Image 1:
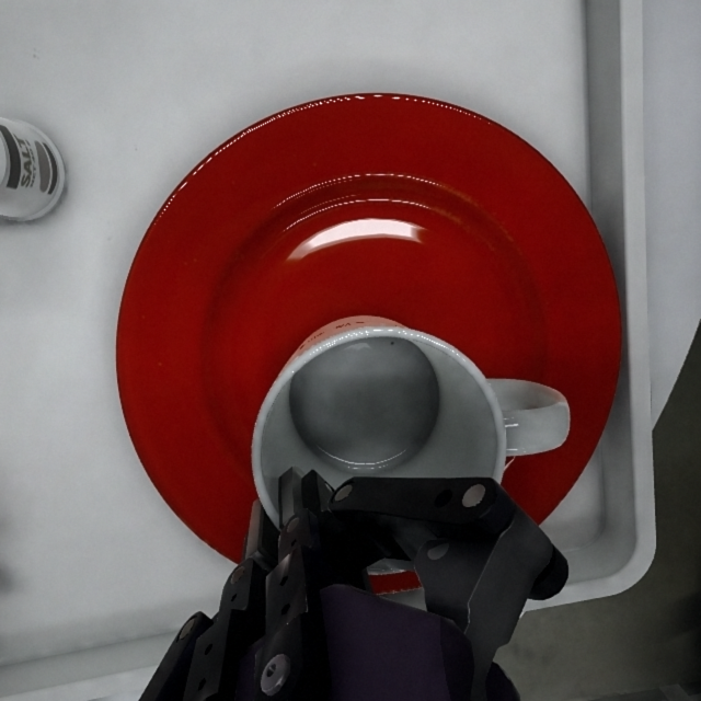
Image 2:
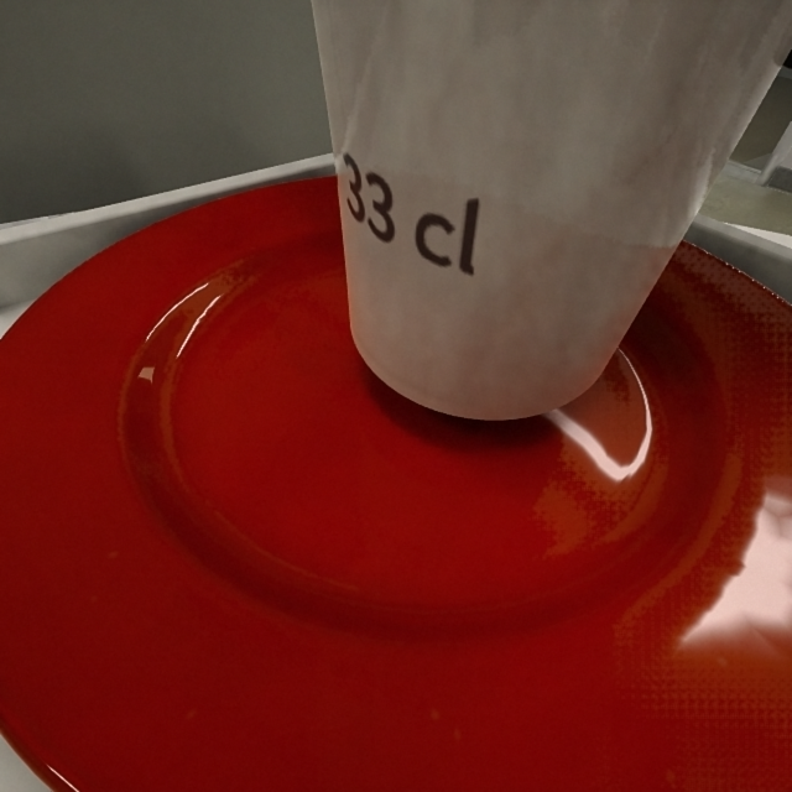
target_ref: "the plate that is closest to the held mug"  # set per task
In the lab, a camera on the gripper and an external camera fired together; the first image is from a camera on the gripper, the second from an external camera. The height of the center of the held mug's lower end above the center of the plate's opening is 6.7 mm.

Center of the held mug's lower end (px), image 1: (364, 397)
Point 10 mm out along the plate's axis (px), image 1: (401, 363)
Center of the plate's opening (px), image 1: (397, 359)

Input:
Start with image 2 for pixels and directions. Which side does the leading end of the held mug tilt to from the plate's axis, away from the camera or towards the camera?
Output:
Away
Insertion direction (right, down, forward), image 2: [-0.03, 0.69, 0.72]
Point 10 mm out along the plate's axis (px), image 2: (403, 288)
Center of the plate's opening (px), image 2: (401, 314)
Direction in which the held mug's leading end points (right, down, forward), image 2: [0.01, 0.60, 0.80]
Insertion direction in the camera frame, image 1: [-0.11, -0.20, 0.97]
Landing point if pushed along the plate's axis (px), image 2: (476, 329)
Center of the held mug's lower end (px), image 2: (479, 312)

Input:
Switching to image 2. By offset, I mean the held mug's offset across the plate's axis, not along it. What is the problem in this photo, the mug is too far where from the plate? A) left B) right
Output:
B

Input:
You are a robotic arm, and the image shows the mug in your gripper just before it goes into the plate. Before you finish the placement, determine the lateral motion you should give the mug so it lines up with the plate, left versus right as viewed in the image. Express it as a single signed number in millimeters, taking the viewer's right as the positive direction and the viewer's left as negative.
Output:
-24.8 mm
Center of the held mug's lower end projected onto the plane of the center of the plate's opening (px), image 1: (362, 393)

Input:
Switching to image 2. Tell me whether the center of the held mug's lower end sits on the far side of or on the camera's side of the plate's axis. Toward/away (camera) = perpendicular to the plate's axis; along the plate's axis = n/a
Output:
Camera's side

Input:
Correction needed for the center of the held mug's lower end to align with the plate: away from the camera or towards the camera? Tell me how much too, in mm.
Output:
Away, 3.7 mm

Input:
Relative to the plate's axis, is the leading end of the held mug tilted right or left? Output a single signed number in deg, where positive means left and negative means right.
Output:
-1
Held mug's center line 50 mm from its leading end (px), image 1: (370, 421)
